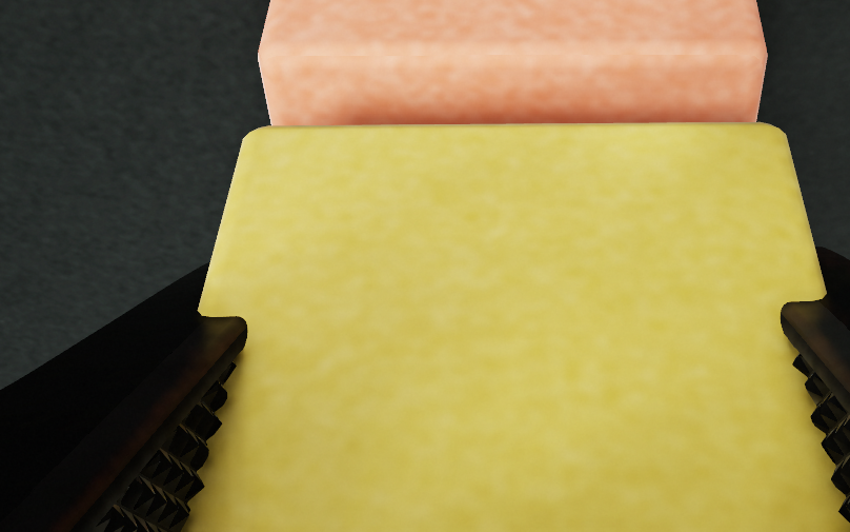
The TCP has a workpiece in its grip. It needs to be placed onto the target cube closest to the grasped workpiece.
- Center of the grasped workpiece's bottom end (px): (516, 300)
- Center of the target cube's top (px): (512, 228)
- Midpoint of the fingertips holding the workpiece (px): (518, 408)
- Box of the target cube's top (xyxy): [251, 53, 771, 366]
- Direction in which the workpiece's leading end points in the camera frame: [0.02, -0.63, 0.78]
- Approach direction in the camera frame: [0.03, -0.69, 0.73]
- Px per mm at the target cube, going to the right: 13.2
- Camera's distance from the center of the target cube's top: 9.5 cm
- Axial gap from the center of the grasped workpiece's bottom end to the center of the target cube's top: 6.6 mm
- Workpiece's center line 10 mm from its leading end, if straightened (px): (513, 420)
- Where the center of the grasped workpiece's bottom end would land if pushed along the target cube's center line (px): (517, 231)
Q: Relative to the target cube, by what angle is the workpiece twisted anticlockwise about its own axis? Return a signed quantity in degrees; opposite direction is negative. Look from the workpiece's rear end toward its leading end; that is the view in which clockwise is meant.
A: 0
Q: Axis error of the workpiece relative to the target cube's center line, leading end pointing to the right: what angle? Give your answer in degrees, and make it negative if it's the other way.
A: -1
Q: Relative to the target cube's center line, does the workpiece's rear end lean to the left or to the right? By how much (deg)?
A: 1 degree right
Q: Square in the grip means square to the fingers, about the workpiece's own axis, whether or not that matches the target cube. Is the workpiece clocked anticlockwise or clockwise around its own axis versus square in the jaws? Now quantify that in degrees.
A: 1 degree clockwise
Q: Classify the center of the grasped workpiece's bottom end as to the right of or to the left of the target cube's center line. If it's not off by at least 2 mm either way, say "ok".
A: ok
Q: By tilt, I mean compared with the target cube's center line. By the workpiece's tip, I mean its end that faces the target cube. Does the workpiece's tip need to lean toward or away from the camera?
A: It needs to lean toward the camera.
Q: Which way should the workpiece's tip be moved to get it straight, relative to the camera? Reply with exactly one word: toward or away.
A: toward
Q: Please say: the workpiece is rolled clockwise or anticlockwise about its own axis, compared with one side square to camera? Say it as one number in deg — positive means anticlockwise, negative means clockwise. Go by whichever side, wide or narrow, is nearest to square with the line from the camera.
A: 1
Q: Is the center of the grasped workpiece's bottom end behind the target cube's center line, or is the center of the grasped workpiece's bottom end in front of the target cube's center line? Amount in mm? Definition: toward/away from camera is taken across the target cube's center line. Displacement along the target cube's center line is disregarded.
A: 0.2 mm behind
